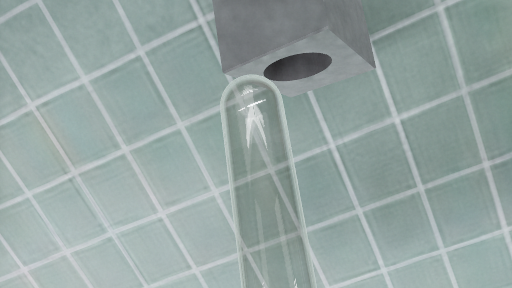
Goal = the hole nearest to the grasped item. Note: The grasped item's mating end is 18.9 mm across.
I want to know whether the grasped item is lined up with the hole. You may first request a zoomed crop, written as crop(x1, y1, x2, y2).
crop(140, 0, 420, 280)
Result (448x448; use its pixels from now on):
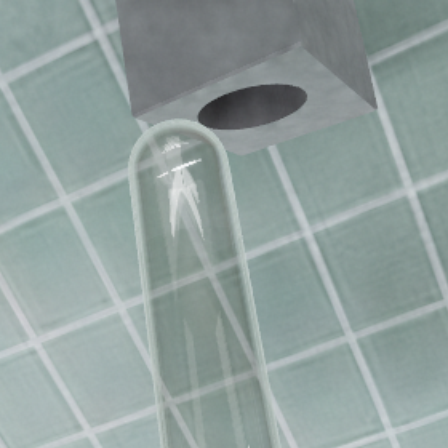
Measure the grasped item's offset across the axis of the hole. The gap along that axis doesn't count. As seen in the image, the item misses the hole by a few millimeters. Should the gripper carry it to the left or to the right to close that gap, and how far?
To the right, 15.7 mm
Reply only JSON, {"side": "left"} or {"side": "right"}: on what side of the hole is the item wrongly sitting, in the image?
{"side": "left"}
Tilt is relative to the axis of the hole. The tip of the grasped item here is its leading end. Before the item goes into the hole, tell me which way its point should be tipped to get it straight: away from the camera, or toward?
Toward
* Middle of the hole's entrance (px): (251, 109)
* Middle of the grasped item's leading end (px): (171, 126)
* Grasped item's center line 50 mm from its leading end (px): (212, 392)
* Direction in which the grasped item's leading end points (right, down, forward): [-0.14, -0.94, 0.31]
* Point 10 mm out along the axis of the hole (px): (260, 158)
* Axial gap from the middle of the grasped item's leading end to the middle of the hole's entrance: 0.6 mm
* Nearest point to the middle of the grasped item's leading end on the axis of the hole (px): (252, 111)
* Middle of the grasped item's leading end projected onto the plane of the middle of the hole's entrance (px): (171, 123)
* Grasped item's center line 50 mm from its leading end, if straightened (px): (212, 390)
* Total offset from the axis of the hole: 15.7 mm
